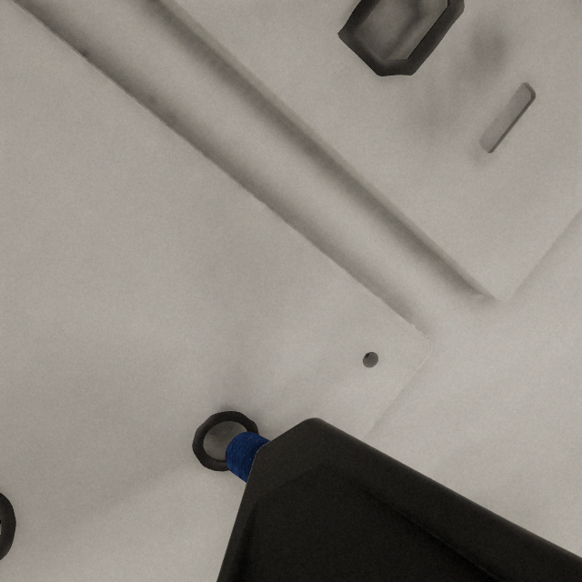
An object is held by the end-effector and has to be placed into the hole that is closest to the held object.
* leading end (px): (244, 453)
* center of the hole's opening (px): (226, 442)
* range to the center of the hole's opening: 10.4 cm
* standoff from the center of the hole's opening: 3.7 mm
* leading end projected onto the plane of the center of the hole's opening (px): (240, 442)
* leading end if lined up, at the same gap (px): (229, 452)
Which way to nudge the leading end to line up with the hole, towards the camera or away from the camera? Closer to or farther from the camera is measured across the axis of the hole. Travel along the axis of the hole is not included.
towards
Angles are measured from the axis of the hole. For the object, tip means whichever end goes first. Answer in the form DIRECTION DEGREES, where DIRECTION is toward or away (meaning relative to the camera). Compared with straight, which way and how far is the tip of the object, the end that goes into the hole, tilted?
away 13
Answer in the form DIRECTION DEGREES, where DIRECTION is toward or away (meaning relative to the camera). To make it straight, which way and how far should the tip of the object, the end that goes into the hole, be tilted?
toward 13
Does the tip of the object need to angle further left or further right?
Further right
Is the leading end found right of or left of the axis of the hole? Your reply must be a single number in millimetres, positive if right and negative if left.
+2.5
